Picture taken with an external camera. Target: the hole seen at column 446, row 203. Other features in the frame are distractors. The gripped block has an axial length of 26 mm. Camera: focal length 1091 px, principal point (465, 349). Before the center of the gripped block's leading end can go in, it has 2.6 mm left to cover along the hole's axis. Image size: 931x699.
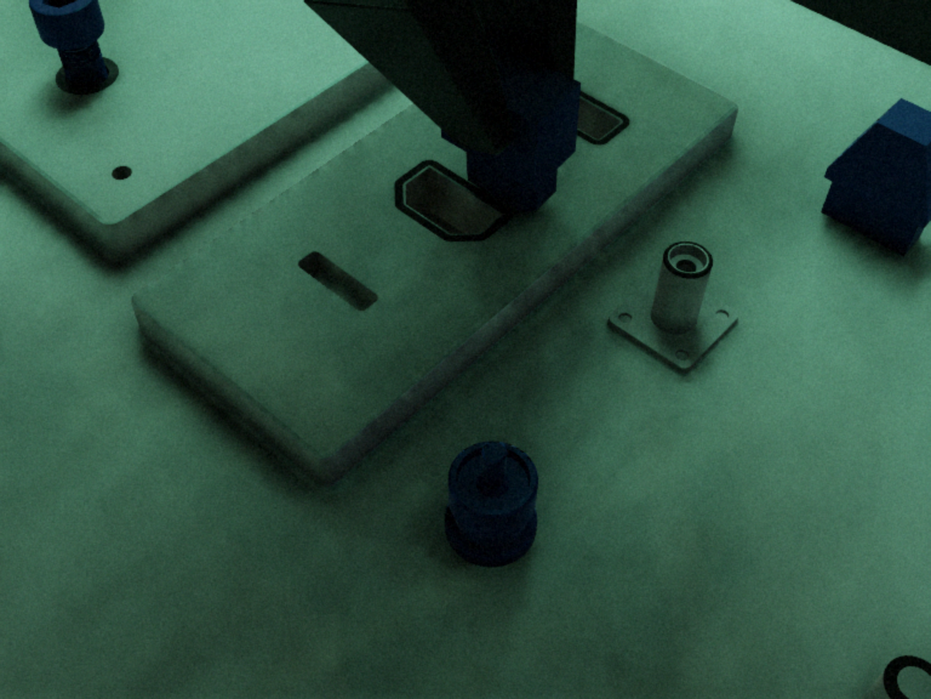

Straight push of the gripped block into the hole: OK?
No. Tilt the gripped block's upper end 5 deg away from the camera, pivoting on its leading end. Move the gripped block 11.2 mm left and 3.2 mm towards the camera. Then push it straight in.
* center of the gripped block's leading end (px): (507, 183)
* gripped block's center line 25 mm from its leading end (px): (508, 81)
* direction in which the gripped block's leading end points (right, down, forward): [0.03, 0.55, 0.83]
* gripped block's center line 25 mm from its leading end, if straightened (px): (513, 73)
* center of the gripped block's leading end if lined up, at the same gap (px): (446, 193)
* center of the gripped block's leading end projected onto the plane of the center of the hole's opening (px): (507, 193)
